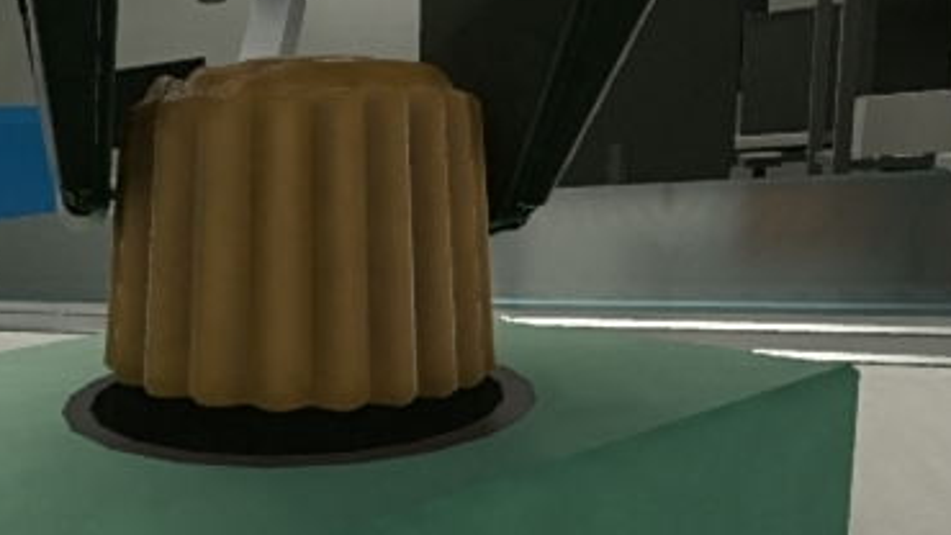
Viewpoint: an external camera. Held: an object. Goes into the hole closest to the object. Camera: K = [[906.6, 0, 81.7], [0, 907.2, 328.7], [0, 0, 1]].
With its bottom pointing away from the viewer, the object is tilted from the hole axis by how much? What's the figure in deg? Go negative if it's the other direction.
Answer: -0.6
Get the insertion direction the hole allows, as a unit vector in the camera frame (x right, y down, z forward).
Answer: [0.08, 0.98, 0.18]
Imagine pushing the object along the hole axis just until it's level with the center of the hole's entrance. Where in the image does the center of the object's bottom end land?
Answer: (294, 382)
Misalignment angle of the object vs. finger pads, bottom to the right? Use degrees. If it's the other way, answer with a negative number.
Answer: 0.3
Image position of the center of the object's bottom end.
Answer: (293, 360)
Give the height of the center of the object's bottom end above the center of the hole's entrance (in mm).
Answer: 1.7 mm
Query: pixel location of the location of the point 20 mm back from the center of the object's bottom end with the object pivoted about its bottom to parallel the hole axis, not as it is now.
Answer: (282, 93)
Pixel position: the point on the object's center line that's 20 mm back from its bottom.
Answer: (296, 92)
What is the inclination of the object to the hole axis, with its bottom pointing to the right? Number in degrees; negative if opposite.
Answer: -2.8
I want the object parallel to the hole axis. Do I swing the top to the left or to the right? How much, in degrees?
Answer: Left, 2.8 deg
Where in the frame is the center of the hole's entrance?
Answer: (289, 389)
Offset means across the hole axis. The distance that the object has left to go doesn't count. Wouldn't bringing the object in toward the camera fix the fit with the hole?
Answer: Yes
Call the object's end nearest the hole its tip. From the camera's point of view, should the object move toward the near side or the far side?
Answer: Toward the near side.
